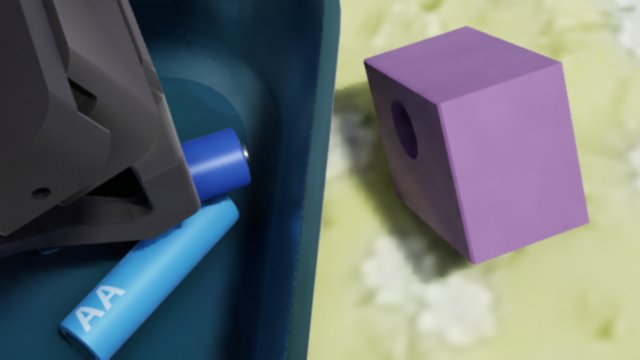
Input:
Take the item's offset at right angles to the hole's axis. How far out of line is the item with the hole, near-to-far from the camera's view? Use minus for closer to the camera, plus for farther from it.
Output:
+4.6 mm
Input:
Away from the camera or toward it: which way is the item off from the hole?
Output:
away
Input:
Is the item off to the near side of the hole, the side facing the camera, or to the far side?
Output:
far
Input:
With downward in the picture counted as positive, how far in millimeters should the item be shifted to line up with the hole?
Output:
+6.1 mm
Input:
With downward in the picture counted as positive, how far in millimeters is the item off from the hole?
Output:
-6.1 mm
